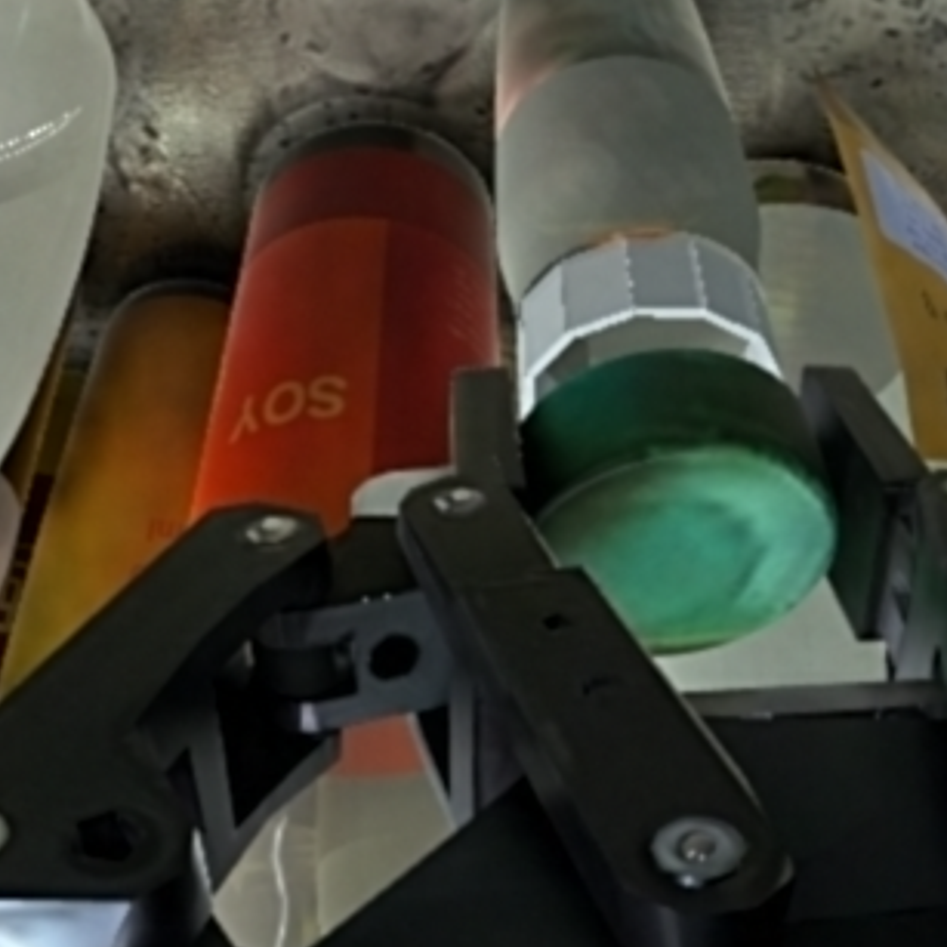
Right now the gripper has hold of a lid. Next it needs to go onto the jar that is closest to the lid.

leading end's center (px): (657, 463)
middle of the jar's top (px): (651, 400)
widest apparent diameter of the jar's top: 262 px
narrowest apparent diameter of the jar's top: 170 px
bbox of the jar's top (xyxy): [520, 307, 780, 479]
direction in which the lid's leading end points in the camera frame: [-0.01, -0.65, 0.76]
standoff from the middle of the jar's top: 12 mm
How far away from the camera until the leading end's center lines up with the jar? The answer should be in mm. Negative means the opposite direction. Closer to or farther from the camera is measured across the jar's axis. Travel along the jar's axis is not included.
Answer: 1
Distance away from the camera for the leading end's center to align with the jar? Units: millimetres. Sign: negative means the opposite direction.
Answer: 1
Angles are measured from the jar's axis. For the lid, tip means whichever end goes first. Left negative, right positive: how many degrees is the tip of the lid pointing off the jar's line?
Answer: -2°
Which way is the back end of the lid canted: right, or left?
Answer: It's canted right.
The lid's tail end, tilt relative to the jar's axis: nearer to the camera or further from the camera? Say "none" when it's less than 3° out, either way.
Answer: nearer
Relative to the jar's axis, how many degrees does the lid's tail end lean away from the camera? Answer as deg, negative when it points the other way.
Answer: -6
